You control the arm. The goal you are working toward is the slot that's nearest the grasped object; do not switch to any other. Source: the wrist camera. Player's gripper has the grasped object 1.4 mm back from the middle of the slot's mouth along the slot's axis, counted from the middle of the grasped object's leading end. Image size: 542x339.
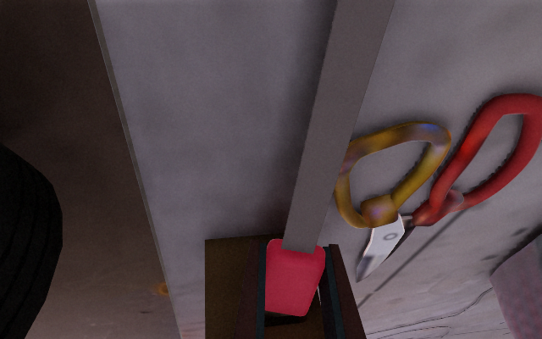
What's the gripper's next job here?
Tilt the grasped object's back end 7° closer to the camera, pivoting on its leading end. Turn it 15° counterclockwise, as seen from its back end. Shift the grasped object 4 mm closer to the camera. Then guide it straight in.
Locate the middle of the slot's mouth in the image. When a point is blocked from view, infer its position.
(281, 313)
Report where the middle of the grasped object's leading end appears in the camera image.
(282, 305)
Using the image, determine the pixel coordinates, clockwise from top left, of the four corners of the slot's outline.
(254, 304), (304, 299), (308, 322), (257, 328)
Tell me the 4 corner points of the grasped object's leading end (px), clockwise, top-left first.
(263, 293), (304, 300), (303, 318), (260, 310)
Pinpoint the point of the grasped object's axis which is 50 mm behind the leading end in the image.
(294, 259)
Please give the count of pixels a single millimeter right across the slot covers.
1.8
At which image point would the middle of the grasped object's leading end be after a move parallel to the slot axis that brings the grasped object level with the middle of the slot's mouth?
(282, 306)
